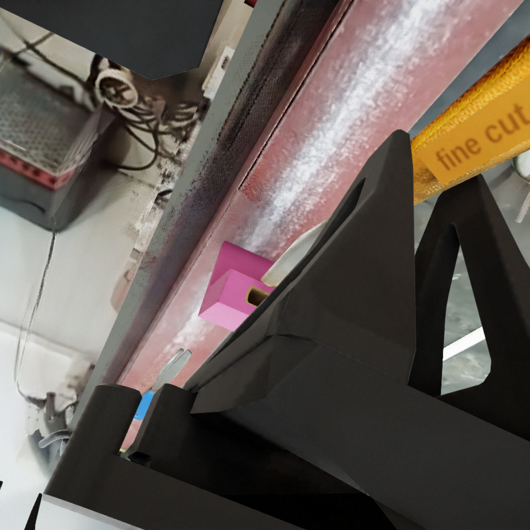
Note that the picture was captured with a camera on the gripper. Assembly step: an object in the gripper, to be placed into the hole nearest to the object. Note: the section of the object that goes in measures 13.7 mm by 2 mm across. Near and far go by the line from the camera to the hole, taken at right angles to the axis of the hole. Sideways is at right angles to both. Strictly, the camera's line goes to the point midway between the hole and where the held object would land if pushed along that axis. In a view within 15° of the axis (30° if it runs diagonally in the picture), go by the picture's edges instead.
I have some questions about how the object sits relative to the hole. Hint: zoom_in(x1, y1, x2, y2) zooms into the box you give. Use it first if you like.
zoom_in(230, 240, 330, 340)
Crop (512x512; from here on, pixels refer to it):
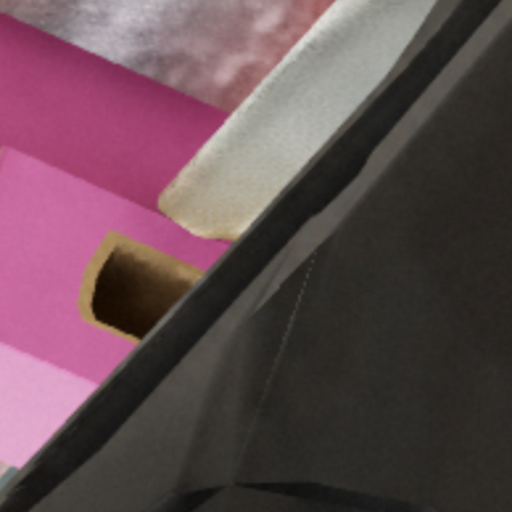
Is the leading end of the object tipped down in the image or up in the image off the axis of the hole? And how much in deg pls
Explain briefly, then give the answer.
Leading end at (189, 224)
30 mm back along its center line: (297, 148)
If it were straight, that would be at (298, 156)
The difference has a component of 7.1 px up in the image
At about 12.1 px/mm, that's 7.1 / 12.1 = 0.6 mm
Its back end leans asin(0.6 / 30) = 1° that way, so its leading end points down in the image
Answer: Down, 1°
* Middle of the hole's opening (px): (192, 317)
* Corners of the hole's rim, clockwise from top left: (112, 236), (299, 319), (272, 397), (82, 314)
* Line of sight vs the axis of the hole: 20°
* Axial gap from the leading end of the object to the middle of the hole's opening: 1.8 mm
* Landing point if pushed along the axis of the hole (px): (183, 227)
